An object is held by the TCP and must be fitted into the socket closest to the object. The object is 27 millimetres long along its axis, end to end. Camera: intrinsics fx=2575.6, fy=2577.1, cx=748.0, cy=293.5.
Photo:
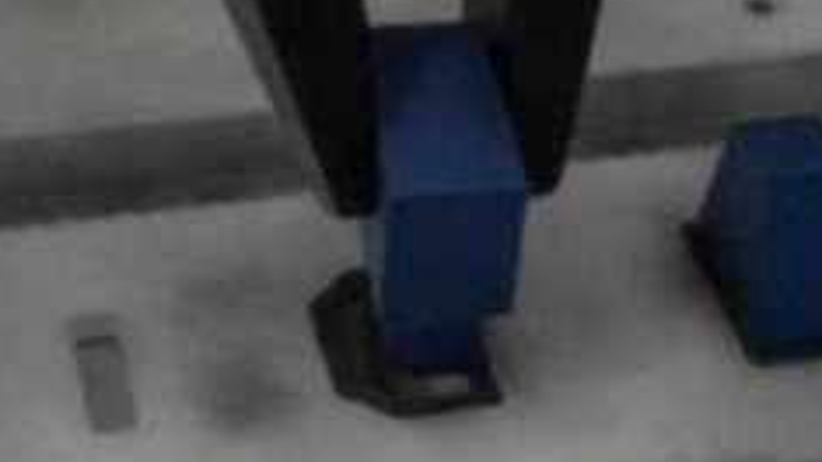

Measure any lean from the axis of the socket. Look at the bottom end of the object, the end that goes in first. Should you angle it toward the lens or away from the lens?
toward
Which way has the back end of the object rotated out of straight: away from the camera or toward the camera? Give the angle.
Toward the camera, 10°
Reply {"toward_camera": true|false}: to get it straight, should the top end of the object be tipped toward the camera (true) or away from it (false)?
{"toward_camera": false}
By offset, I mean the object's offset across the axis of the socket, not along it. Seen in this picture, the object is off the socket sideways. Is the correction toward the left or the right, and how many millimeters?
Toward the left, 1.8 mm
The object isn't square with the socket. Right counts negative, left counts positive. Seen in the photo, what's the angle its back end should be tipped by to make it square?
3°
